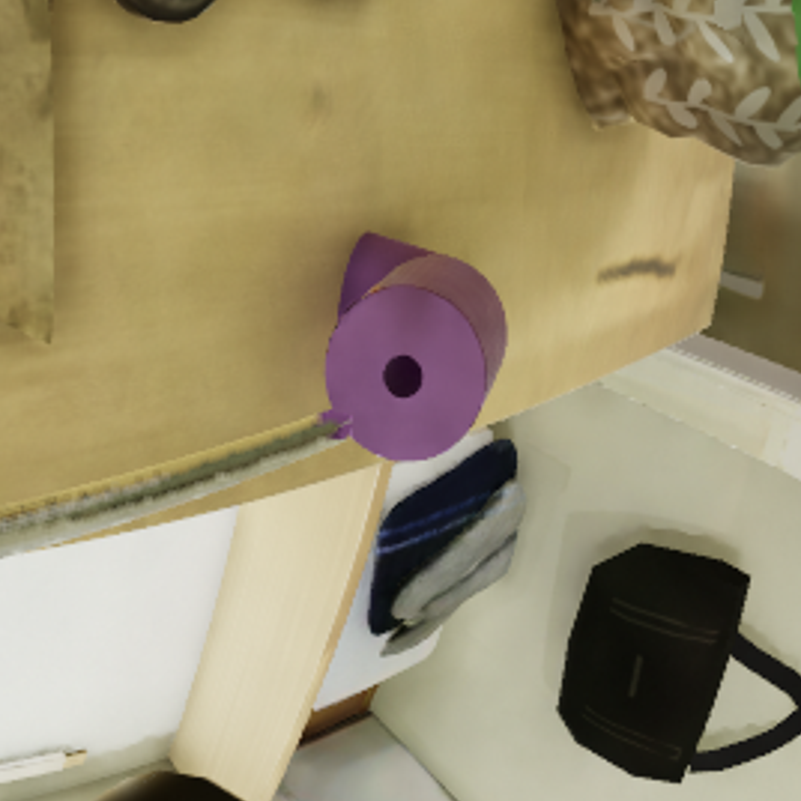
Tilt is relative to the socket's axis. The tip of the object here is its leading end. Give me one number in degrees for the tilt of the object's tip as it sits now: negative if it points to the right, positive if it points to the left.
-13°
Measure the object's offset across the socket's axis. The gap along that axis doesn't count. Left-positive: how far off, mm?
4.2 mm
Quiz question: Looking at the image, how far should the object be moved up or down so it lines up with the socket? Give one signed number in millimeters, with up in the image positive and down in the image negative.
+3.4 mm
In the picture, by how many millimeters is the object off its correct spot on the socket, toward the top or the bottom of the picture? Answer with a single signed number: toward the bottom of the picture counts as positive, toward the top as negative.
+3.4 mm
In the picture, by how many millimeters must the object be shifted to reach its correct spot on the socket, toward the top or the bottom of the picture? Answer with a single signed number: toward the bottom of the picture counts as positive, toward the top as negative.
-3.4 mm
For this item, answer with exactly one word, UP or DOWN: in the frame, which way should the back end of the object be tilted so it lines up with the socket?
DOWN
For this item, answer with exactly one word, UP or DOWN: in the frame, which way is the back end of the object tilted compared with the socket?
UP
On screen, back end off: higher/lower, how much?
Higher, 5°
